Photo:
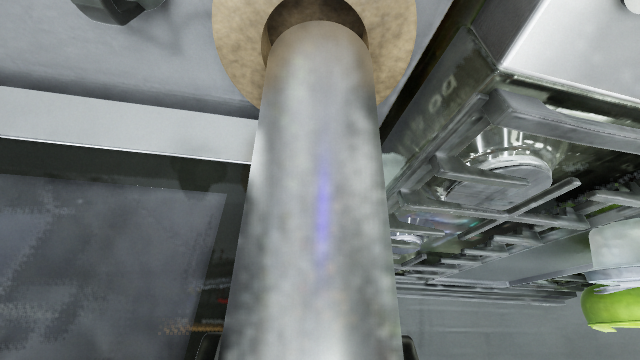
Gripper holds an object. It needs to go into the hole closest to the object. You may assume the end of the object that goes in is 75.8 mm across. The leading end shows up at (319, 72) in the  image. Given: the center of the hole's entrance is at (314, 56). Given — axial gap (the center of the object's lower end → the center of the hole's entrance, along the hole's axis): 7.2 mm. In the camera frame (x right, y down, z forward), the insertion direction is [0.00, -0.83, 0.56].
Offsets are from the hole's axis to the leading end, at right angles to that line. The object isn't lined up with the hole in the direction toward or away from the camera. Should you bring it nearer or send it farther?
Nearer
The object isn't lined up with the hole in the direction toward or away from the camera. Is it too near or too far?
Too far
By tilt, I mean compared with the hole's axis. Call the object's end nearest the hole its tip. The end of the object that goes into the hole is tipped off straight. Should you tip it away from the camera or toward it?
away
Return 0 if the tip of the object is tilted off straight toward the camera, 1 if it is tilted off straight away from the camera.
0
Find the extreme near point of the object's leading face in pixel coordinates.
(321, 18)
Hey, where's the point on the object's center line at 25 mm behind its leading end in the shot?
(318, 98)
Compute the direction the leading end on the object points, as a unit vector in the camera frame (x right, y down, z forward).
[0.02, -0.90, 0.43]
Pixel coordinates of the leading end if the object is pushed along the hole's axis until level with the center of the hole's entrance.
(319, 66)
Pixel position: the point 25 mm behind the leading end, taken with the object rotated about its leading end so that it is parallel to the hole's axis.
(319, 93)
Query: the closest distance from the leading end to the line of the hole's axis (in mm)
8.7
